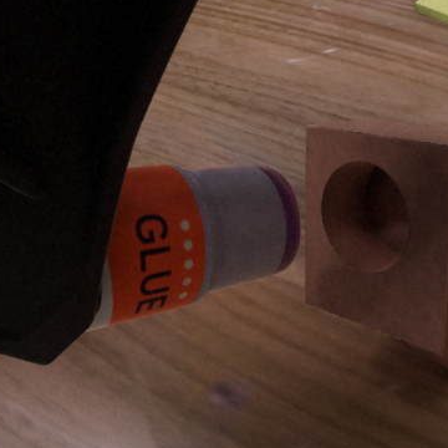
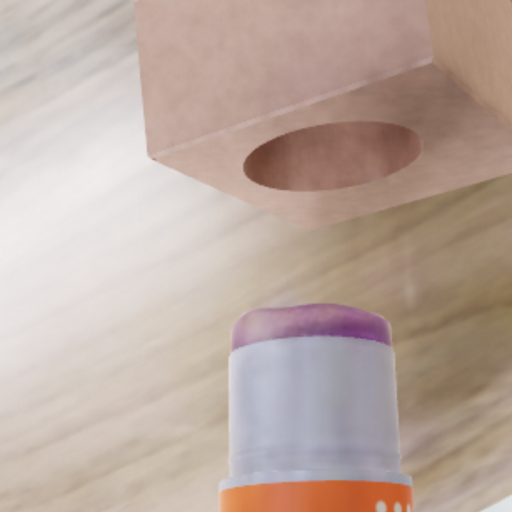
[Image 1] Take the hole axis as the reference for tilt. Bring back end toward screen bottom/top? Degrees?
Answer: Toward screen bottom, 4°
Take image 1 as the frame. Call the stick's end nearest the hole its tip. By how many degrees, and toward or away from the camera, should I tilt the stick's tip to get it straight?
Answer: 2 degrees, away from the camera.
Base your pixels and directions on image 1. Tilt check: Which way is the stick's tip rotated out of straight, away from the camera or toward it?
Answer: The tip is rotated 2° toward the camera.
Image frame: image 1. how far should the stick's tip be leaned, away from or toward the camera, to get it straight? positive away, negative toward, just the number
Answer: +2°
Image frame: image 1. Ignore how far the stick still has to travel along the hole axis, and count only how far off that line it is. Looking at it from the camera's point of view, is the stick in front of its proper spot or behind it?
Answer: behind
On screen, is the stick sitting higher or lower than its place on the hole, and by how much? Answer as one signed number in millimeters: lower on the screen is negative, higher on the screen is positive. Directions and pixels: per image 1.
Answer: +5.2 mm
